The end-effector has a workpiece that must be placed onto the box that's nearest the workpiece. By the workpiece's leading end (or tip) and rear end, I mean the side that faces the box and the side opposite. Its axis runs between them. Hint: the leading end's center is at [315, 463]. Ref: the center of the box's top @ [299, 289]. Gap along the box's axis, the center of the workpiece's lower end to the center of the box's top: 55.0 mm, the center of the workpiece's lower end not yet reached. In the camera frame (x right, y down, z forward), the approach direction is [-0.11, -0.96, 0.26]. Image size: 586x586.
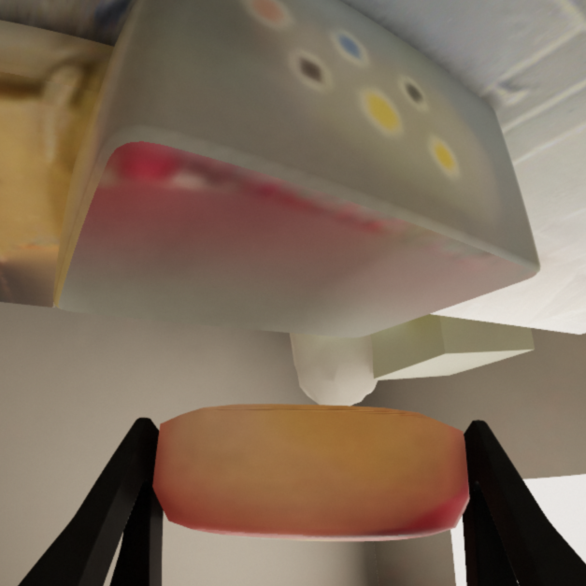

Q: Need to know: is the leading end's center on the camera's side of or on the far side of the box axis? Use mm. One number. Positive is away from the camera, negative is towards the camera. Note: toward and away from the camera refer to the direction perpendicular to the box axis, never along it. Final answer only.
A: 33.6

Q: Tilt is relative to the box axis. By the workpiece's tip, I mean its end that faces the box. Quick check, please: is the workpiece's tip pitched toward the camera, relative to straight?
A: No

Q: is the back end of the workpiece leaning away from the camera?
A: no

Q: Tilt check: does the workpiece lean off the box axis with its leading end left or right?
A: Right

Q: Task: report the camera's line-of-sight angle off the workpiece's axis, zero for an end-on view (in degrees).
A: 79°

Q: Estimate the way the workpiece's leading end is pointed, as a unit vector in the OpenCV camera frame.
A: [-0.01, -0.87, 0.50]

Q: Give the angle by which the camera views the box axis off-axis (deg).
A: 71°

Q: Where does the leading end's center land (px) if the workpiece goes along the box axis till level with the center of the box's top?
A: [301, 317]
